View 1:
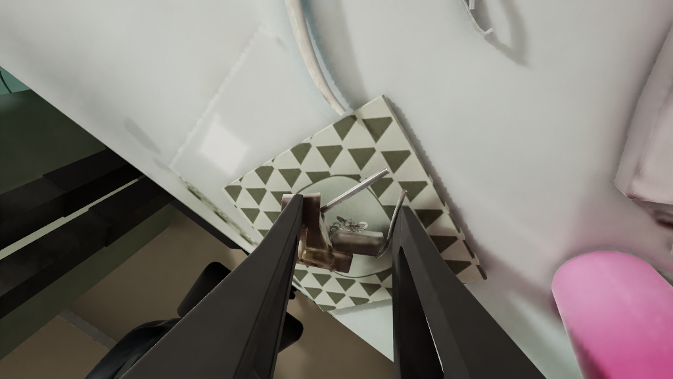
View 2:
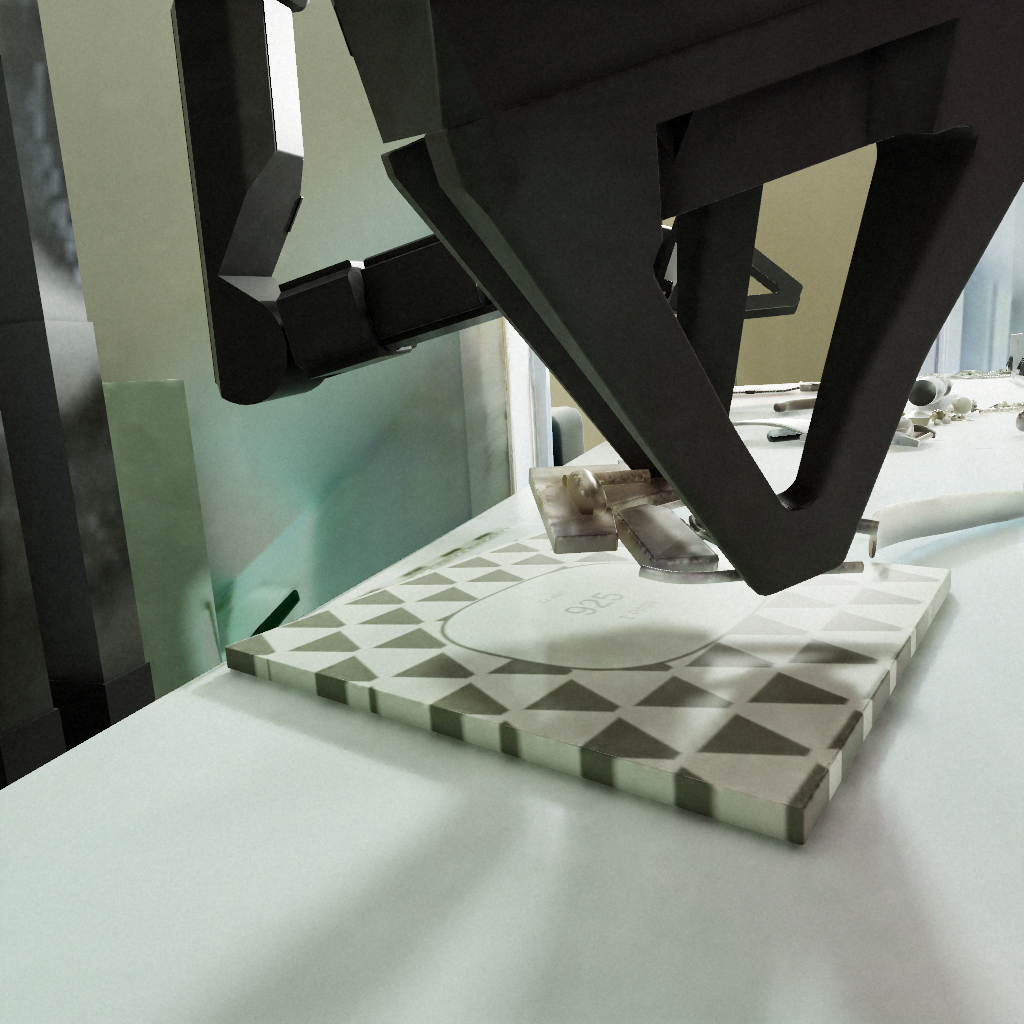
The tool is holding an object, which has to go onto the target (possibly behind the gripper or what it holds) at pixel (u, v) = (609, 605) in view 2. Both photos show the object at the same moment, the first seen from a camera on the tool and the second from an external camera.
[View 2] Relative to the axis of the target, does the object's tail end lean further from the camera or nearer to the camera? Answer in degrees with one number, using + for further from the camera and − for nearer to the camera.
-12.2
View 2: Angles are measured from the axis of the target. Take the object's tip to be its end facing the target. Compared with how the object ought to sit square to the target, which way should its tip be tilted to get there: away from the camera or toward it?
Toward it
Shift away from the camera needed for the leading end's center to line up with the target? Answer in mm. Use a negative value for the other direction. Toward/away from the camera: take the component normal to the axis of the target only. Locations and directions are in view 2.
-6.2
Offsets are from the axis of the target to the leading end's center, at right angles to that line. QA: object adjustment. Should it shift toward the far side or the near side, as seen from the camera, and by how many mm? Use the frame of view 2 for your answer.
Near side, 6.2 mm
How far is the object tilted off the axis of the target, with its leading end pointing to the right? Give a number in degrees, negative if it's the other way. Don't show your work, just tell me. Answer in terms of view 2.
-6.8
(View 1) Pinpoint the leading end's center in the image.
[337, 225]
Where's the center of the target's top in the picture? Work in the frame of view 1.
[345, 231]
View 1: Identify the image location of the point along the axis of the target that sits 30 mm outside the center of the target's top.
[325, 277]
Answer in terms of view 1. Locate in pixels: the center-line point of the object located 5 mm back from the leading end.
[336, 233]
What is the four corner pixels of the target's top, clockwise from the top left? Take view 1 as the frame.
[220, 189], [384, 91], [487, 279], [321, 313]
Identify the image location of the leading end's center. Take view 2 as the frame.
[672, 523]
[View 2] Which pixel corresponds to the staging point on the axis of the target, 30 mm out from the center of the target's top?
[602, 434]
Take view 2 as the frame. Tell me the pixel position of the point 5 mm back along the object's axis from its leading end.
[675, 497]
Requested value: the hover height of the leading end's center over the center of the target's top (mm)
12.9 mm
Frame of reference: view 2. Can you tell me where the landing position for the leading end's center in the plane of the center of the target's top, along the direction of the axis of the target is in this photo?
[674, 593]
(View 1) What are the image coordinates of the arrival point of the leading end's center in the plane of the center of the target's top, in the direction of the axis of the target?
[345, 208]
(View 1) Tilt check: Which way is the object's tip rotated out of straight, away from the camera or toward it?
The tip is rotated 4.8° away from the camera.
